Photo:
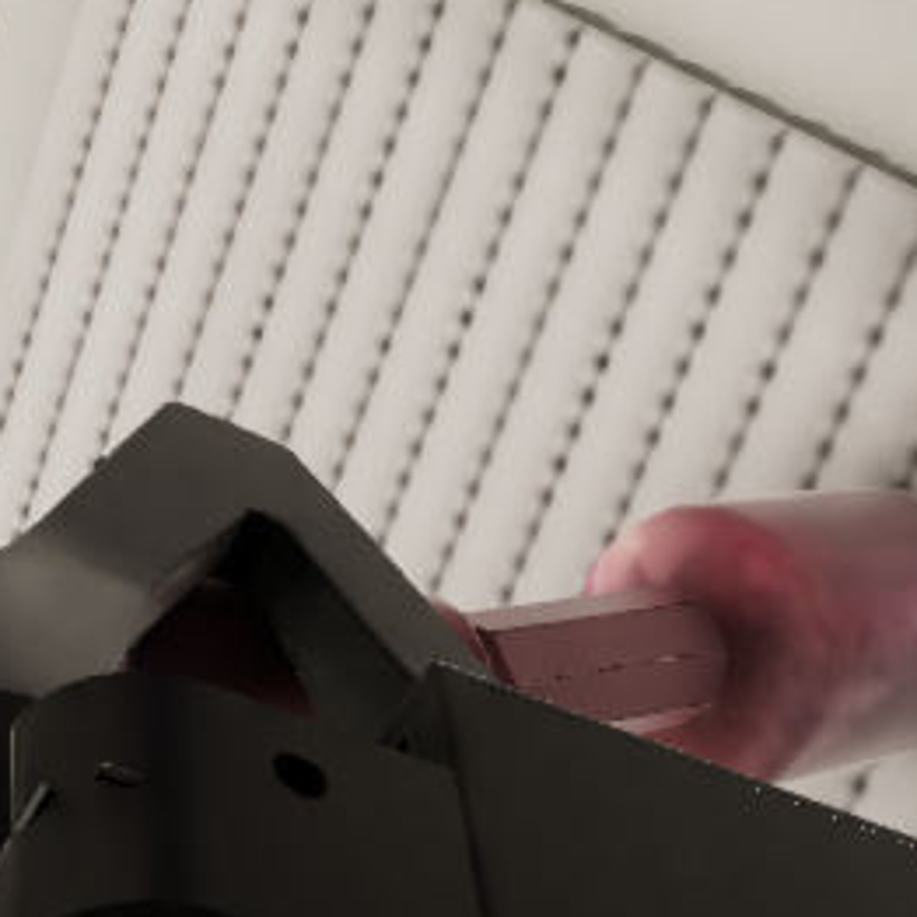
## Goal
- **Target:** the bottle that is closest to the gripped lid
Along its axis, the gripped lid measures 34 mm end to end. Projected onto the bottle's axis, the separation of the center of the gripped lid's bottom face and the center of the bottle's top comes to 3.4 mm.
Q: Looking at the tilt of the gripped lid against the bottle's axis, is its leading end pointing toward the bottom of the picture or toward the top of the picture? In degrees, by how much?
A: down, 12°
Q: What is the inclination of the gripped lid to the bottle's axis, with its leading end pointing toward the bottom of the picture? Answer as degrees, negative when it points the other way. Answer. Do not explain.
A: 12
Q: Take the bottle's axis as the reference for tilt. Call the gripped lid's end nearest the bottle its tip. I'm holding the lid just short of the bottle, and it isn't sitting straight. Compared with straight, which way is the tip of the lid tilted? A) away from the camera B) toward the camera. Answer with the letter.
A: B
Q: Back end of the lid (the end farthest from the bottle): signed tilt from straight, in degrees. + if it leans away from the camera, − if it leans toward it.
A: 10°
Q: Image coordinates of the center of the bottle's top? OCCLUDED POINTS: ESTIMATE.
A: (455, 692)
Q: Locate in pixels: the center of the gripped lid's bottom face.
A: (430, 697)
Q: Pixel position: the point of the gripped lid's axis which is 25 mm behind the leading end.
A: (170, 669)
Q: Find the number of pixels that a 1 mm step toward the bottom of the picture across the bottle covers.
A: 12.4
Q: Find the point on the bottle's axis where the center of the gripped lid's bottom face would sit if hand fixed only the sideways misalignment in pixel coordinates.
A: (429, 696)
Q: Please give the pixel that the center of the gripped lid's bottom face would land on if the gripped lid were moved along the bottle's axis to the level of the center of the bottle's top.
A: (457, 692)
